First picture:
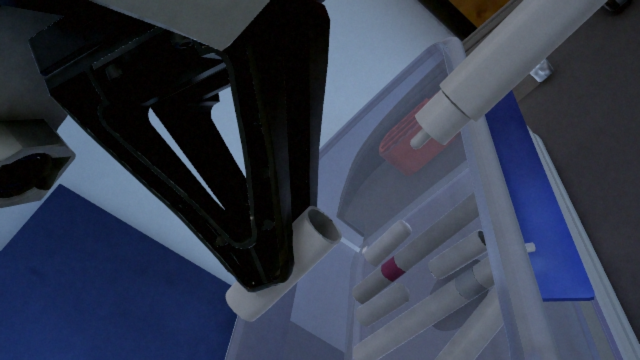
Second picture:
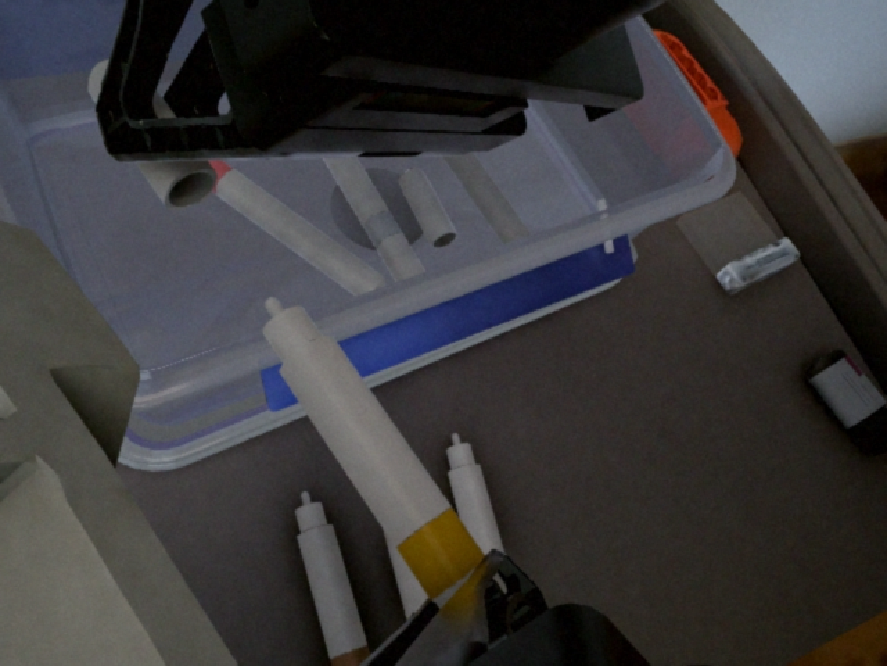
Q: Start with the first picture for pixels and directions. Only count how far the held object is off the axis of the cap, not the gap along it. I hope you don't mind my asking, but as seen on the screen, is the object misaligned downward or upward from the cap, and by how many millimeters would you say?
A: Downward, 2 mm

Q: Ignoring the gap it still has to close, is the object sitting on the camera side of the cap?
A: No
